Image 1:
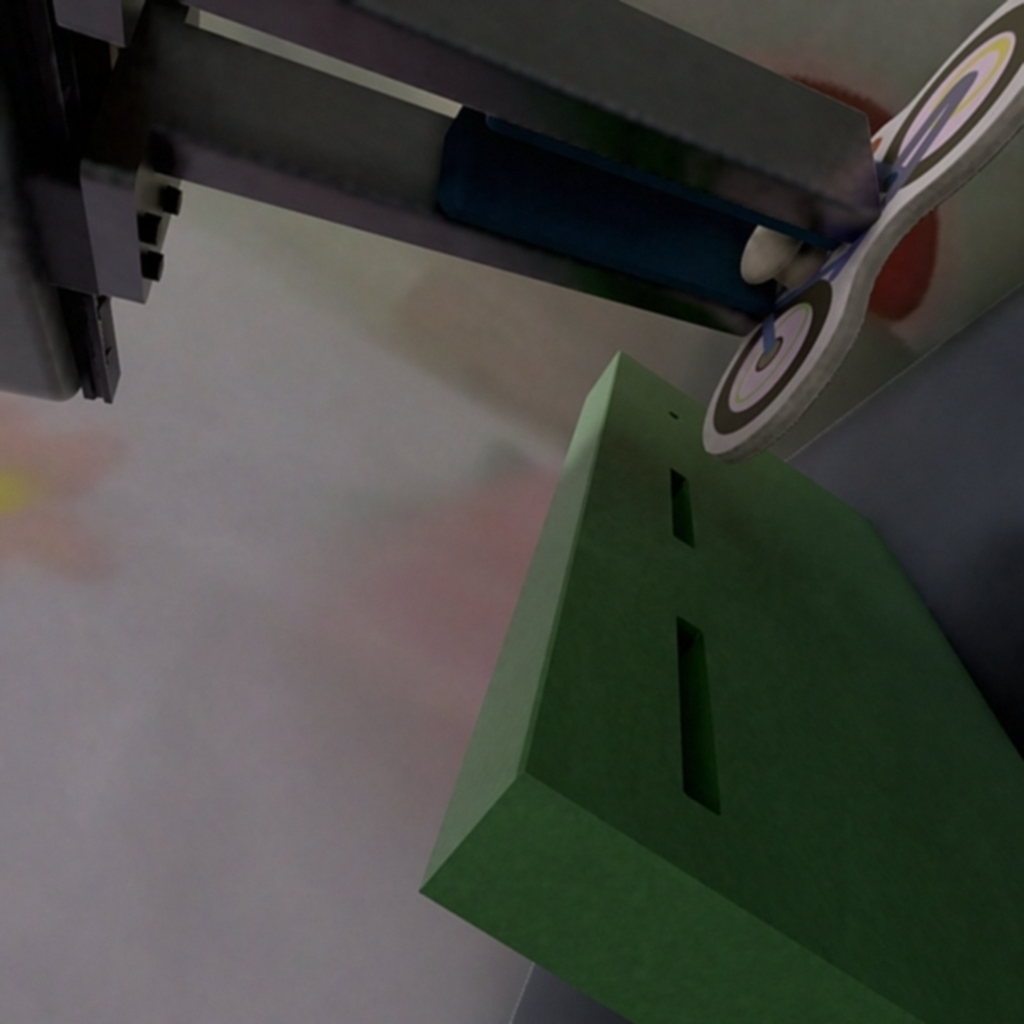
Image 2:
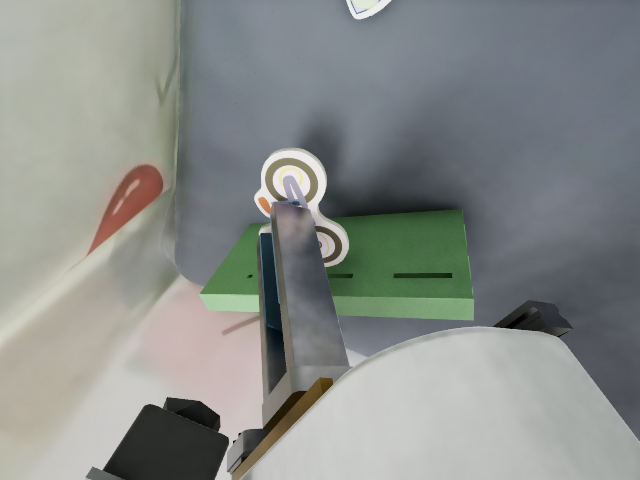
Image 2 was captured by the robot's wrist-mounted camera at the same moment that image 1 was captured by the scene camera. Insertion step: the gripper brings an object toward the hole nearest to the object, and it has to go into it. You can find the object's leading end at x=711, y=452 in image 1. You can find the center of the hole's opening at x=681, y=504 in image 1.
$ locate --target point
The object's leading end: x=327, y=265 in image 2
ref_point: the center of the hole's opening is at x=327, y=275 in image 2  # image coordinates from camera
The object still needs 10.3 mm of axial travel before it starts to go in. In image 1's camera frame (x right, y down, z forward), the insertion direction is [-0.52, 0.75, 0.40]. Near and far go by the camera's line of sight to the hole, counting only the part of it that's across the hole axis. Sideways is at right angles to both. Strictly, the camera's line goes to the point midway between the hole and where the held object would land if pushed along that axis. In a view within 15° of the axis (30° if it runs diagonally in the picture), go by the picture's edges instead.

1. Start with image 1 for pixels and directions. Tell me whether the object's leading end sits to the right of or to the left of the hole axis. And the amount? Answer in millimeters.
left, 1.4 mm
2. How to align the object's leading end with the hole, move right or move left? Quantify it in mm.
right, 1.4 mm
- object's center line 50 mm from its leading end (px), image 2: x=301, y=188
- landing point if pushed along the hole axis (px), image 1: x=670, y=503
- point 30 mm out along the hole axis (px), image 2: x=315, y=235
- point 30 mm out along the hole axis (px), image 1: x=807, y=349
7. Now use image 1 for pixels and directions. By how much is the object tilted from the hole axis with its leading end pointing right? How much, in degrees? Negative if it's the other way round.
1.1
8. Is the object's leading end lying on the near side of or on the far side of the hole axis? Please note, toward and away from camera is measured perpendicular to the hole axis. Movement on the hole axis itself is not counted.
near side
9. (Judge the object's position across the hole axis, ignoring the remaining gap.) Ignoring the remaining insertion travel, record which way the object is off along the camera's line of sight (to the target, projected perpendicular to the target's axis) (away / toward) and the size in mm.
Toward, 3.2 mm
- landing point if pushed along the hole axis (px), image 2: x=331, y=278
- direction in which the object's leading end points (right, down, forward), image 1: [-0.51, 0.76, 0.39]
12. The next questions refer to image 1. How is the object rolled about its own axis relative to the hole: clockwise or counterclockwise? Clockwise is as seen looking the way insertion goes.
counterclockwise
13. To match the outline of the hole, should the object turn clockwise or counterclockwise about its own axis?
clockwise
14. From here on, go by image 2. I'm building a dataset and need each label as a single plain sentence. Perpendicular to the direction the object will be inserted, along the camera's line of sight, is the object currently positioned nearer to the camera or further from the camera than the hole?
It is positioned nearer to the camera.
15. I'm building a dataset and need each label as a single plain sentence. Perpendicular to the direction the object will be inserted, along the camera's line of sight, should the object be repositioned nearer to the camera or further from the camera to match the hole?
It should be repositioned further from the camera.
